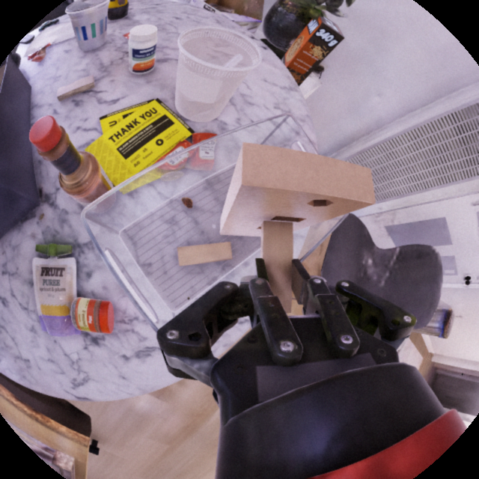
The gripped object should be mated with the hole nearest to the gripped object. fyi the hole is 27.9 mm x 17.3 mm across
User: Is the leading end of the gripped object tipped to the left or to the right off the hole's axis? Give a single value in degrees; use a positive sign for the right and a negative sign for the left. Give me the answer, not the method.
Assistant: -0.3
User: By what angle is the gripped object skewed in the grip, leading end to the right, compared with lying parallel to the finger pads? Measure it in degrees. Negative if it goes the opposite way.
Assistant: 0.8
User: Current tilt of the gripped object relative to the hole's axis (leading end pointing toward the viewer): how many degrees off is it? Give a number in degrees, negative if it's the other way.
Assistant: -2.4
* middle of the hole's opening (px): (288, 219)
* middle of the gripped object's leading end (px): (276, 223)
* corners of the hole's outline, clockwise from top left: (270, 219), (276, 215), (307, 218), (298, 222)
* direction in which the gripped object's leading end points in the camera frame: [0.03, -0.99, 0.14]
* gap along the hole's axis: 4 mm
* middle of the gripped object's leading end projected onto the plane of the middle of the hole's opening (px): (276, 219)
